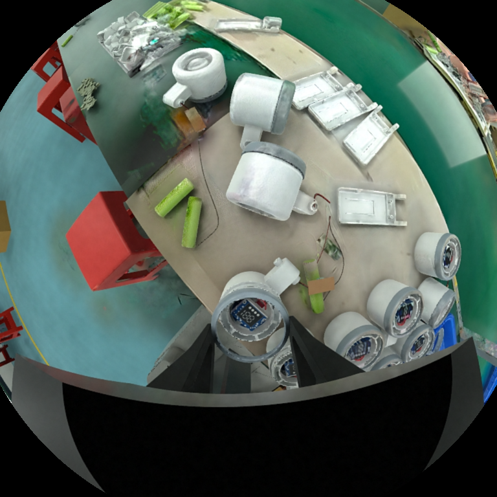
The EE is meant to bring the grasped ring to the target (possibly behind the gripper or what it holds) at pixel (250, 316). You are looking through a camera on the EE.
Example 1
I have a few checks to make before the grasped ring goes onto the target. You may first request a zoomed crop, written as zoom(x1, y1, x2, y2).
zoom(200, 250, 330, 380)
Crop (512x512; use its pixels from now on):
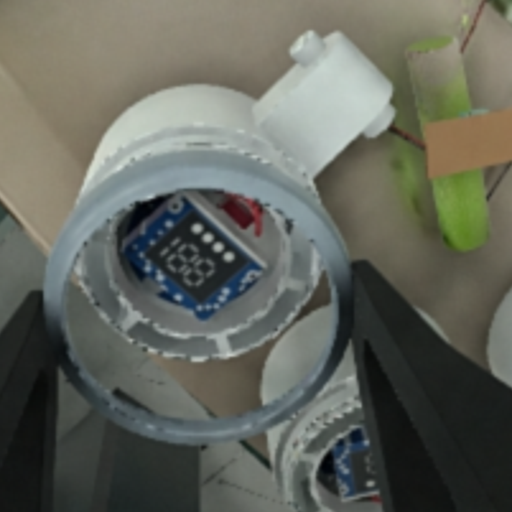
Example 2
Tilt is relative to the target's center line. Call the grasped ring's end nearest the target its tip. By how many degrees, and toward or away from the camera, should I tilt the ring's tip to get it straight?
6.2 degrees, toward the camera.
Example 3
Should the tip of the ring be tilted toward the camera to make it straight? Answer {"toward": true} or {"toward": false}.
{"toward": true}
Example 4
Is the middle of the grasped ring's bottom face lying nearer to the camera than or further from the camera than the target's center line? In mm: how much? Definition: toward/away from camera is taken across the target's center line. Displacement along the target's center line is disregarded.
further, 0.3 mm
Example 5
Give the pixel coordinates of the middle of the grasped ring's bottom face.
(199, 297)
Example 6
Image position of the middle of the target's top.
(198, 262)
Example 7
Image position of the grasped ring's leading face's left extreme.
(46, 293)
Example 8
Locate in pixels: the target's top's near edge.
(198, 148)
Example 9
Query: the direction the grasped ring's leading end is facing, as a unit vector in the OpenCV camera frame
[0.00, 0.01, 1.00]
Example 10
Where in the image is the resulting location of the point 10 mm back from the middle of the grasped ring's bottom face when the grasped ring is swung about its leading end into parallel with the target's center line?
(199, 322)
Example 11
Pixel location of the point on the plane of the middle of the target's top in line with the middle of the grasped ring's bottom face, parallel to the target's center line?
(199, 264)
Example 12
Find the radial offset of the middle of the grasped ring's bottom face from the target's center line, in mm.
0.4 mm
